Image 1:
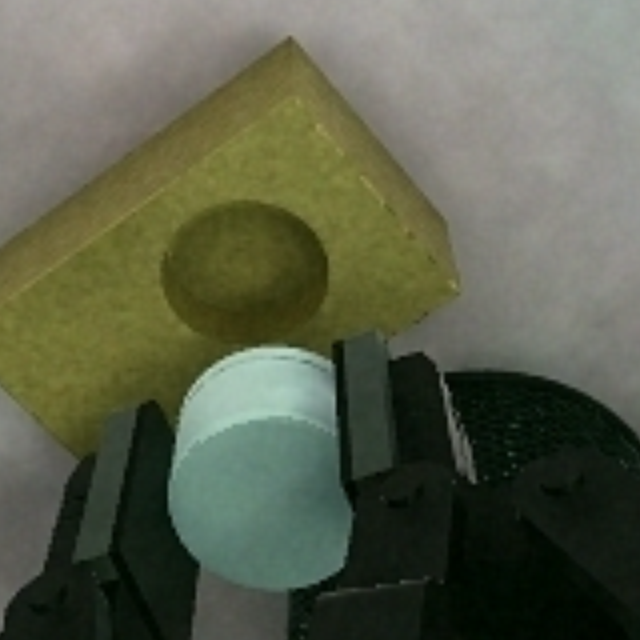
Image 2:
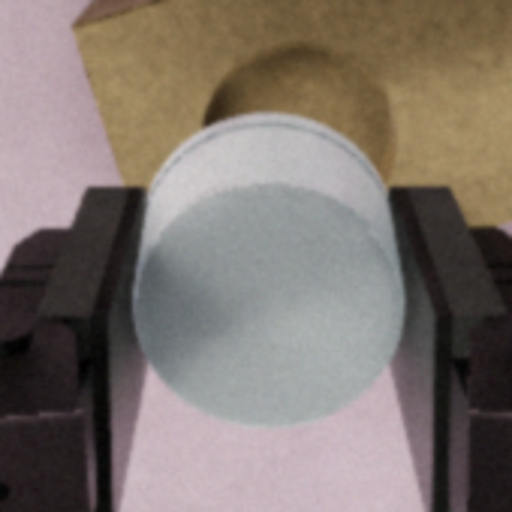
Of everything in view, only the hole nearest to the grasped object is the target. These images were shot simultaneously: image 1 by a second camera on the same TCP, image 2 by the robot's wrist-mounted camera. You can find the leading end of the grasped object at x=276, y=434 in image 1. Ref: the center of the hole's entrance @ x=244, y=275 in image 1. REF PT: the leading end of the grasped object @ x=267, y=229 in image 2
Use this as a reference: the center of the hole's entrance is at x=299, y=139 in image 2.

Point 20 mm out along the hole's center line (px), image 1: x=243, y=336
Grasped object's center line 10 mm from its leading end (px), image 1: x=273, y=469
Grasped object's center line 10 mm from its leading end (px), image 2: x=268, y=269
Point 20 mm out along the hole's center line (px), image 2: x=303, y=176
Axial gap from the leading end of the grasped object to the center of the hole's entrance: 47.3 mm
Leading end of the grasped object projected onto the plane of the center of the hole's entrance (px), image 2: x=266, y=129
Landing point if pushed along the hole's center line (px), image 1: x=274, y=273

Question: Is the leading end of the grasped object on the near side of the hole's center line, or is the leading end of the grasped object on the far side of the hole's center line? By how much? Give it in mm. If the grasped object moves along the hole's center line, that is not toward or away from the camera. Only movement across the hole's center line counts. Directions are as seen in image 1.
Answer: 0.4 mm to the near side

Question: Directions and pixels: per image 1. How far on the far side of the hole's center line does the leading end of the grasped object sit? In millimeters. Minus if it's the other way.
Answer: -0.4

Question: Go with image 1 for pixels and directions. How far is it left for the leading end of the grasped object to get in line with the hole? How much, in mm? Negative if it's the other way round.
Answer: 5.4

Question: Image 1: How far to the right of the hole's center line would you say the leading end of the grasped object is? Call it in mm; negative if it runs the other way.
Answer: 5.4

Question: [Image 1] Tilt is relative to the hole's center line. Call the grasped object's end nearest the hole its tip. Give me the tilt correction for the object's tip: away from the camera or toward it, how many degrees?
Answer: Toward the camera, 7°

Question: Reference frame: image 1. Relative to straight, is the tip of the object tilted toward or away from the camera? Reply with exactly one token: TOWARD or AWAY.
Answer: AWAY

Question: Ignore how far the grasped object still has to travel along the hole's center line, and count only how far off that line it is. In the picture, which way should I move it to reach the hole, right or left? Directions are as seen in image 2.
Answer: right

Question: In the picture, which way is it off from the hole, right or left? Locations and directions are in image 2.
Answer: left

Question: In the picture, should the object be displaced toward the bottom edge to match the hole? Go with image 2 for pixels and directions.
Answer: Yes

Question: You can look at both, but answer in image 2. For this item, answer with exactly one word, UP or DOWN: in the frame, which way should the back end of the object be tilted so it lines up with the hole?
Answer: UP

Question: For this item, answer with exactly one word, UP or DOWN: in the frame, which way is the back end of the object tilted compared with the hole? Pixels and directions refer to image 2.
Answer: DOWN
